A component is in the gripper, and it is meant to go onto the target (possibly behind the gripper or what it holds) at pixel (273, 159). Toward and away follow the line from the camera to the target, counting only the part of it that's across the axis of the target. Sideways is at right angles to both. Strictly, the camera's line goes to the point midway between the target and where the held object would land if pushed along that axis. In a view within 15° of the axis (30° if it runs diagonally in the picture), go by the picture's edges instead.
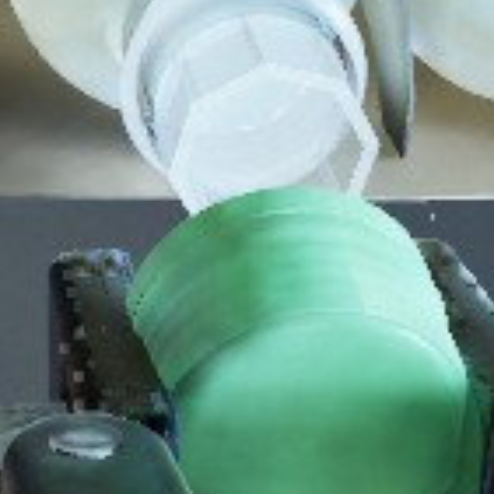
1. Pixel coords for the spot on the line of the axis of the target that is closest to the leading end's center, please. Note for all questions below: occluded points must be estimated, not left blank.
(334, 310)
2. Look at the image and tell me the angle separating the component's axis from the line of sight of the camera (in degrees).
37°
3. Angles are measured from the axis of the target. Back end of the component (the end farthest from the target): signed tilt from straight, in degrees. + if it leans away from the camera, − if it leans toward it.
6°
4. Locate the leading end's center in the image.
(275, 315)
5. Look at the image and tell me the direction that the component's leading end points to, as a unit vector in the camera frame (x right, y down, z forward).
[-0.01, -0.58, 0.81]
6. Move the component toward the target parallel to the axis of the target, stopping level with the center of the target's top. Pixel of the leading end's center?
(222, 164)
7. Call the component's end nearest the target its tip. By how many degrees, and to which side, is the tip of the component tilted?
2° to the right
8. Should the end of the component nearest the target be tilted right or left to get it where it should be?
left
